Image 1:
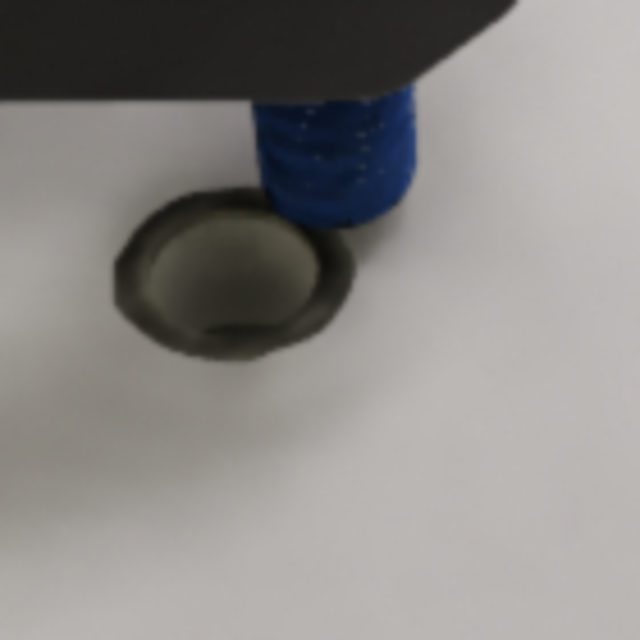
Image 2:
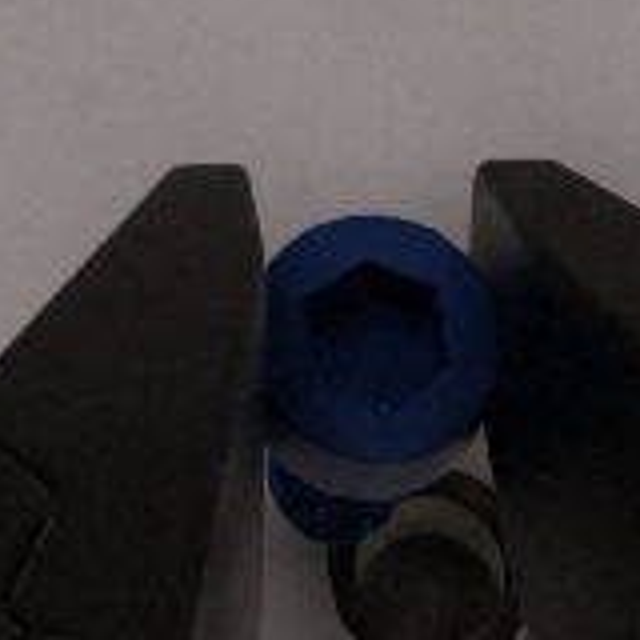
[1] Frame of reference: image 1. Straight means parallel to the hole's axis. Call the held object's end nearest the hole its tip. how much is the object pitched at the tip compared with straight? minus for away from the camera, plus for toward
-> -6°
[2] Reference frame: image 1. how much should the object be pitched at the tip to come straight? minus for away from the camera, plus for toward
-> +6°
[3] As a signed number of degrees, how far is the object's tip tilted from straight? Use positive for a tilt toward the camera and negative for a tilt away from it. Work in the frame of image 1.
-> -6°
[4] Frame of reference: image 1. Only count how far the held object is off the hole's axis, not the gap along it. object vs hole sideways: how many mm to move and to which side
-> 5.8 mm, left
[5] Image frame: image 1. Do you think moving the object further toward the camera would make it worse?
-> No
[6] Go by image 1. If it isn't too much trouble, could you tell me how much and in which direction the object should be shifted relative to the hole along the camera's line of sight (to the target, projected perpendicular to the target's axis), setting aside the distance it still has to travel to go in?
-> 4.7 mm toward the camera
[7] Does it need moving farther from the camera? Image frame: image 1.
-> No.
